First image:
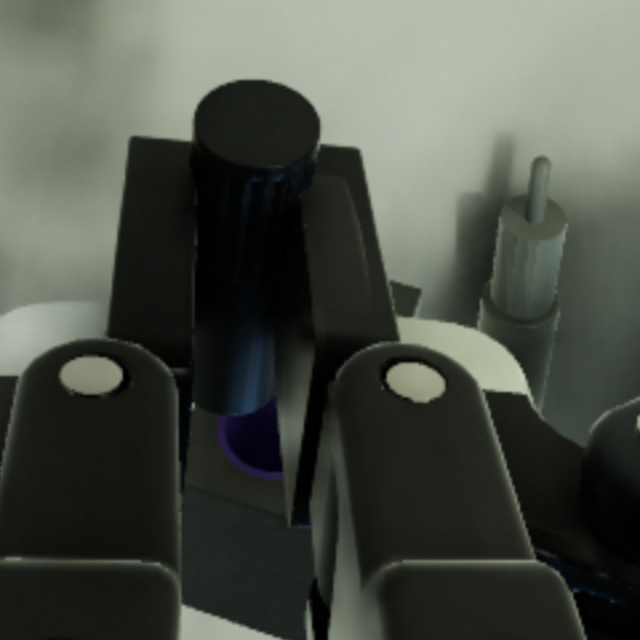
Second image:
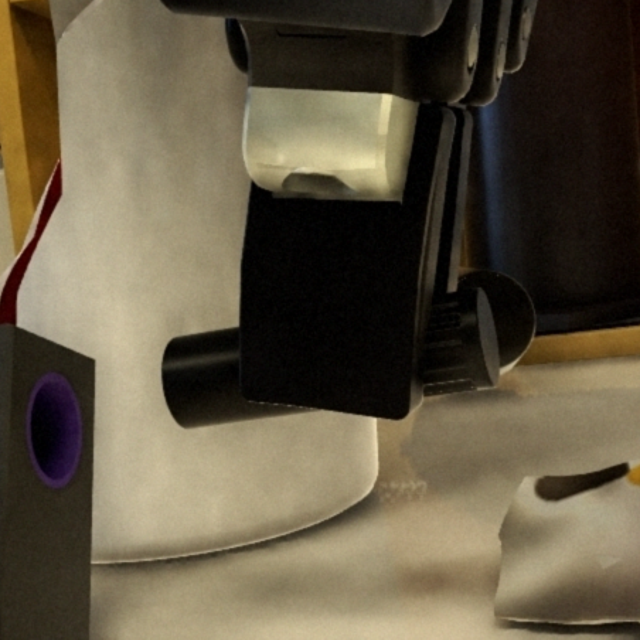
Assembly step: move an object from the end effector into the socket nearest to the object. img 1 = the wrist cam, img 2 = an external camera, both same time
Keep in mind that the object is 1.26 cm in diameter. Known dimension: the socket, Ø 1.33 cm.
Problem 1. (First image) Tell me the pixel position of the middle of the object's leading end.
(229, 371)
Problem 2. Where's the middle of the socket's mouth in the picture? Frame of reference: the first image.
(275, 428)
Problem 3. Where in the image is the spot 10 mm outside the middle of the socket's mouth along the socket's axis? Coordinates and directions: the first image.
(278, 379)
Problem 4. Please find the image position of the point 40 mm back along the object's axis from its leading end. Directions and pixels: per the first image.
(256, 135)
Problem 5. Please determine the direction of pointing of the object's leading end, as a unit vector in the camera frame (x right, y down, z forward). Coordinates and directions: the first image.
[-0.11, 0.73, 0.68]
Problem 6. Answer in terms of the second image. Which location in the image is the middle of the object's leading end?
(182, 383)
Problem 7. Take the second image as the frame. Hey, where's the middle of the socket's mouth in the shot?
(55, 429)
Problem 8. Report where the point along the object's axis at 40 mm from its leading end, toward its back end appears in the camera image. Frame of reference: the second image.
(472, 339)
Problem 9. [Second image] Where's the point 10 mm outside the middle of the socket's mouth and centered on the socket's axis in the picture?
(124, 424)
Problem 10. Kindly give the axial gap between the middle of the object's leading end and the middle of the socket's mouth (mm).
16.3 mm
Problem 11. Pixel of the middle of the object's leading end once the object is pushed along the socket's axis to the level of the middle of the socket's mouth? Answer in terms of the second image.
(72, 392)
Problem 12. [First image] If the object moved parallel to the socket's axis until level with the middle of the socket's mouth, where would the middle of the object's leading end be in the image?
(227, 453)
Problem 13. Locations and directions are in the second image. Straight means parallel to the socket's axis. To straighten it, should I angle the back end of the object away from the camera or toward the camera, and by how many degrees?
Away from the camera, 4 degrees
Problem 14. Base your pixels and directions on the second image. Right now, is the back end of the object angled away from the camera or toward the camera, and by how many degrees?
Toward the camera, 4 degrees
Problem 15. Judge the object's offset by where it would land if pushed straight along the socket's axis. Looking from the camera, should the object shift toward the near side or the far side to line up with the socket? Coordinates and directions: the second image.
Near side
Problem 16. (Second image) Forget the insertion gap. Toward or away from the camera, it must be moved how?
Toward the camera
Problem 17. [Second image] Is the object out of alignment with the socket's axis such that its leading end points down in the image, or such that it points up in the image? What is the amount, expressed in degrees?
Down, 3°
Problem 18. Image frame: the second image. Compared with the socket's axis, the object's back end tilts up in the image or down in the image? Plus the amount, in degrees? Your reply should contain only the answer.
Up, 3°
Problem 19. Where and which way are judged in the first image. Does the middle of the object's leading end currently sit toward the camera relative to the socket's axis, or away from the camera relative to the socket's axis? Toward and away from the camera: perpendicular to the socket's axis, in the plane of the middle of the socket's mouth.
Toward
